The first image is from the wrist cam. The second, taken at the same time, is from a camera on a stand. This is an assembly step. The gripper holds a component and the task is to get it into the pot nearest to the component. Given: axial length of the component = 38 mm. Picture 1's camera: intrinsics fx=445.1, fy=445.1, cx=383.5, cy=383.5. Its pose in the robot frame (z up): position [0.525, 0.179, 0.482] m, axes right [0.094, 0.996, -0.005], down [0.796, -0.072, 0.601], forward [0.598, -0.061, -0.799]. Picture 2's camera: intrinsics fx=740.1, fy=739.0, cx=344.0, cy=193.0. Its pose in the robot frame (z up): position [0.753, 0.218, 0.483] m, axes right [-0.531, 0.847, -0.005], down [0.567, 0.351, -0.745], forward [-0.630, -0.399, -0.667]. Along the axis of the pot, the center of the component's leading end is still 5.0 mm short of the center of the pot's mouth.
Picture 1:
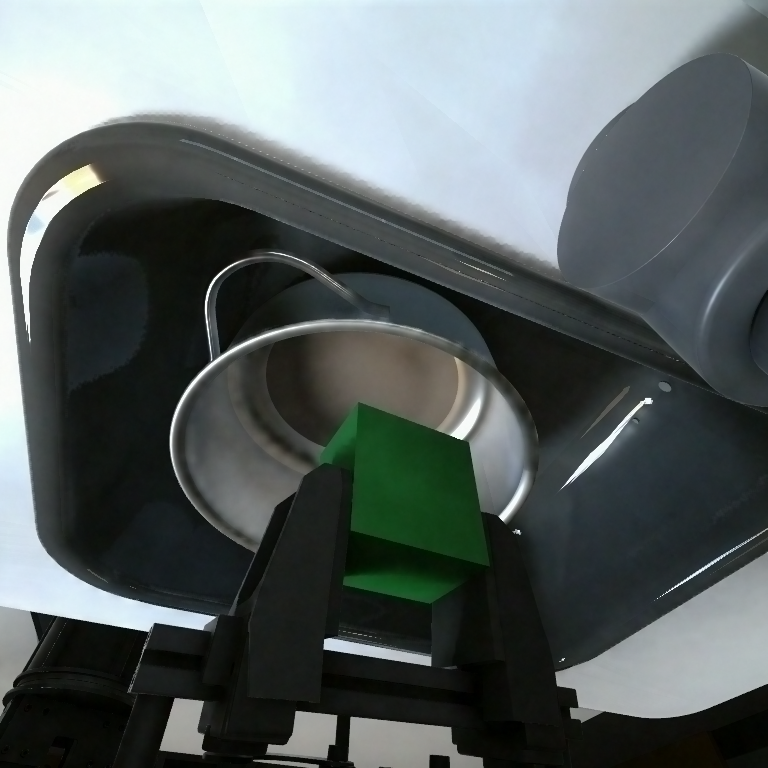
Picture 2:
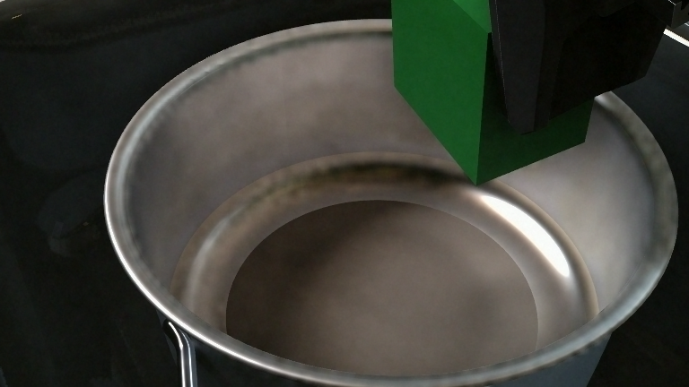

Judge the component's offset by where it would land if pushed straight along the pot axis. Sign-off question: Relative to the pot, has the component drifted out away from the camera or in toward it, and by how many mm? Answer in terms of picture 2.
Out away from the camera, 11 mm
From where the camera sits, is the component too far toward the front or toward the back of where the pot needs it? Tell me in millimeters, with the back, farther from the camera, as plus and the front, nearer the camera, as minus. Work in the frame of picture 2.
+11 mm
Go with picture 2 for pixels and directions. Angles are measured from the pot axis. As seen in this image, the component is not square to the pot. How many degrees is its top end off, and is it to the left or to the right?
3 degrees, to the left
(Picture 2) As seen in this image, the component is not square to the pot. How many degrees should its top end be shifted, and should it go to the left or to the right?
3 degrees, to the right
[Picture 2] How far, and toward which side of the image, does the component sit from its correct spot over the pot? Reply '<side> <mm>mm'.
right 21mm
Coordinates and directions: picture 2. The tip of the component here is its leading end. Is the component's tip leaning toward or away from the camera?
It's leaning away from the camera.
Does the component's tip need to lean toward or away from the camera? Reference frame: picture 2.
It needs to lean toward the camera.
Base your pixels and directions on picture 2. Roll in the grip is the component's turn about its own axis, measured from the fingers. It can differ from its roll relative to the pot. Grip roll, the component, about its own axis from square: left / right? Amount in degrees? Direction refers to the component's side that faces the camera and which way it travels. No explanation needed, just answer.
0°
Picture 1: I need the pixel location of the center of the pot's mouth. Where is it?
(355, 479)
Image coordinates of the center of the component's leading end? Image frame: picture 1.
(393, 448)
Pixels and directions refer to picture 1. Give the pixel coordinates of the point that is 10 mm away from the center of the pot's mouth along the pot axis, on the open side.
(353, 503)
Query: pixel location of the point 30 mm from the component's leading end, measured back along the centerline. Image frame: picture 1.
(395, 542)
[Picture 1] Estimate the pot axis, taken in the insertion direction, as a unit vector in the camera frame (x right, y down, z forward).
[0.01, -0.60, 0.80]
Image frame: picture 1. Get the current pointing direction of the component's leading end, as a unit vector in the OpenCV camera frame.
[0.00, -0.69, 0.72]
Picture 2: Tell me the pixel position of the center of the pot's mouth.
(386, 152)
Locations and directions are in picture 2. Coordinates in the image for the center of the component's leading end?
(484, 112)
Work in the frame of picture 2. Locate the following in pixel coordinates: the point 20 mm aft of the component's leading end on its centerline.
(490, 39)
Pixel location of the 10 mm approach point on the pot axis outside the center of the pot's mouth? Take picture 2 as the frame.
(388, 115)
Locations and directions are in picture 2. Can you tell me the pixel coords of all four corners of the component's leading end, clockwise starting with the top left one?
(394, 86), (491, 51), (584, 142), (476, 186)
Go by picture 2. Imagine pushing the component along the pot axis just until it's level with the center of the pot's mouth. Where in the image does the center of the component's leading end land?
(481, 130)
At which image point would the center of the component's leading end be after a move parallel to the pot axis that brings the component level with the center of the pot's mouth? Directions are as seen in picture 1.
(393, 436)
